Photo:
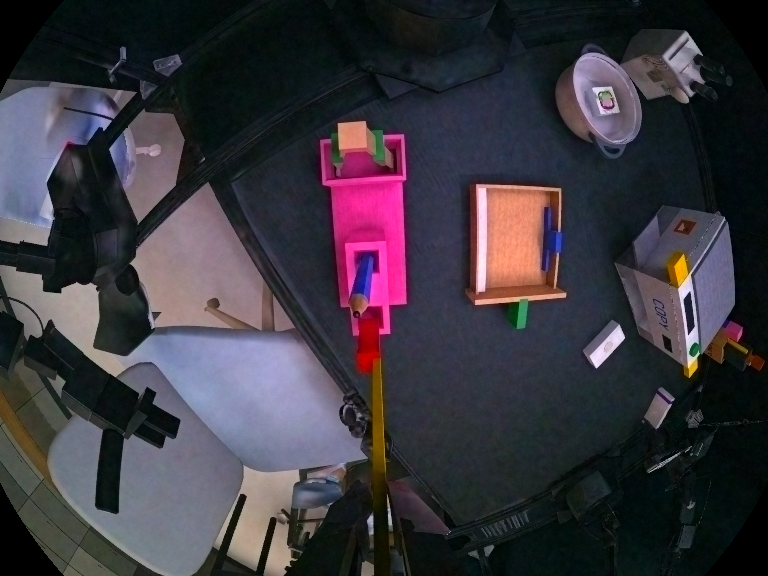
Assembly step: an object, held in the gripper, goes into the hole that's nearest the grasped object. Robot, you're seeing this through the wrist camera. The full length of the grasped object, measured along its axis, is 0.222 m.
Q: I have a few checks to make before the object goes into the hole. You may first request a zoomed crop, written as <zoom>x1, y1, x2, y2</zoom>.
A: <zoom>320, 290, 420, 390</zoom>
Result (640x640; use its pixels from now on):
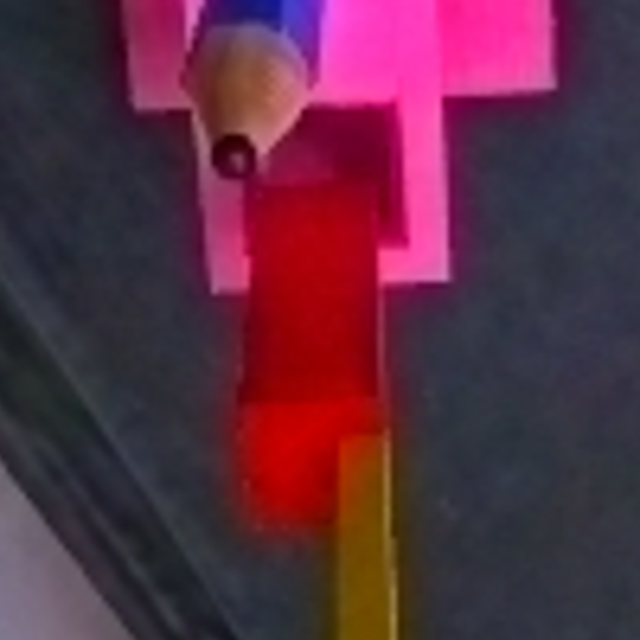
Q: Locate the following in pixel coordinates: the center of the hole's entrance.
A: (321, 177)
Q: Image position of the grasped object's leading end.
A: (320, 234)
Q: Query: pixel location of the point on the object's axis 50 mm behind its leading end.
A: (315, 418)
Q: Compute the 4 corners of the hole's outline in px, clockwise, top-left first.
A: (236, 107), (397, 99), (405, 245), (249, 252)
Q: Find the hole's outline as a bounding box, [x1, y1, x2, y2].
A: [236, 99, 405, 252]
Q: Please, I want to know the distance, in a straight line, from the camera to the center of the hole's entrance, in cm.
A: 26.2 cm
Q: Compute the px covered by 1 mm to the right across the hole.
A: 7.3
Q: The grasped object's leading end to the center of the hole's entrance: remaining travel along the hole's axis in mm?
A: 12 mm
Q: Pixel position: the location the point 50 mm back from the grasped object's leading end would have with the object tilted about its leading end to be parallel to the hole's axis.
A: (307, 427)
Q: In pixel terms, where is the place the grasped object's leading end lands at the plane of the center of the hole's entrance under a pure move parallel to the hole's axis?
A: (322, 199)
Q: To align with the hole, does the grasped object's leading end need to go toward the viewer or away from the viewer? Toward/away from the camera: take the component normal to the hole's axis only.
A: Toward
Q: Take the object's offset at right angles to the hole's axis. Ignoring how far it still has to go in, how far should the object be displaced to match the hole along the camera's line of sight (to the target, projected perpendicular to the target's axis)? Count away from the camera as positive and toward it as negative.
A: -3 mm
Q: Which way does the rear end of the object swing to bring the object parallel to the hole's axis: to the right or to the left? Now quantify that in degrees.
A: Left, 1°
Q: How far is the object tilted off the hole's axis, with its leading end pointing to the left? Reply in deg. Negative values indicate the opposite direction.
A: 1
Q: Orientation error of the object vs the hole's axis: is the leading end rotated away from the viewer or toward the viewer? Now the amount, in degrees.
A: Away, 1°
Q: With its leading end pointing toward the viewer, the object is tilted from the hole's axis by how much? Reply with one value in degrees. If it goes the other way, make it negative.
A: -1
